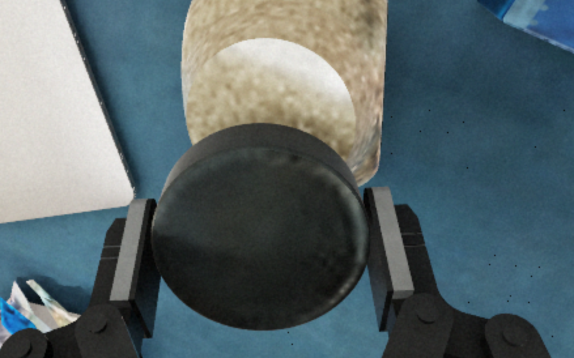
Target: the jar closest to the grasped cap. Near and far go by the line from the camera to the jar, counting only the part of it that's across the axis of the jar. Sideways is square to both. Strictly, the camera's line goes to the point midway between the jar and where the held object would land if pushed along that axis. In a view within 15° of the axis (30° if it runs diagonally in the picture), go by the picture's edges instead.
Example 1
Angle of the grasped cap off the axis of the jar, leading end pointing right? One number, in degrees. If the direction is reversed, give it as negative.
-10.5
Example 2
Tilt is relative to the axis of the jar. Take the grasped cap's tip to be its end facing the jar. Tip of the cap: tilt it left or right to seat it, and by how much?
Right by 10.5°
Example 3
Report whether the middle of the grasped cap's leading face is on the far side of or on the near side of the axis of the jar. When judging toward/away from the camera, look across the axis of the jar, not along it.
far side
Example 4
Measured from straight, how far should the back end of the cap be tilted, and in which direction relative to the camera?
4.4°, away from the camera
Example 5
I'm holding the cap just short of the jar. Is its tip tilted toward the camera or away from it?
Away from the camera.
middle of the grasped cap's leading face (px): (260, 216)
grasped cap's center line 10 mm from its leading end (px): (260, 232)
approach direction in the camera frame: [0.24, -0.44, 0.86]
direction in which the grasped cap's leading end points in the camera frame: [0.05, -0.45, 0.89]
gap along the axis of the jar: 7.5 mm
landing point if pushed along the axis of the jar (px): (265, 204)
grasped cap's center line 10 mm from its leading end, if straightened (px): (253, 232)
